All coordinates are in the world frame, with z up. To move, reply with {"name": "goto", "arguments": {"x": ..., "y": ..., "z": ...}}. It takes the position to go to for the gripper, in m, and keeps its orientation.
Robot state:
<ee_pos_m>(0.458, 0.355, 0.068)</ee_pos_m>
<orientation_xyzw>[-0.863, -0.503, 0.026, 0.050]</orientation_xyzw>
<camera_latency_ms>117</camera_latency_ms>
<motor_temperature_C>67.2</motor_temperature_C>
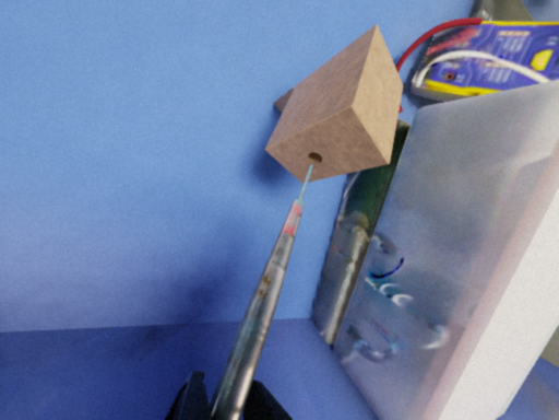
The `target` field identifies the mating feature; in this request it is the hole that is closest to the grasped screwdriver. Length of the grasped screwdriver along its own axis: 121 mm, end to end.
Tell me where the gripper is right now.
(0.458, 0.355, 0.068)

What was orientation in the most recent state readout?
[-0.863, -0.503, 0.026, 0.050]
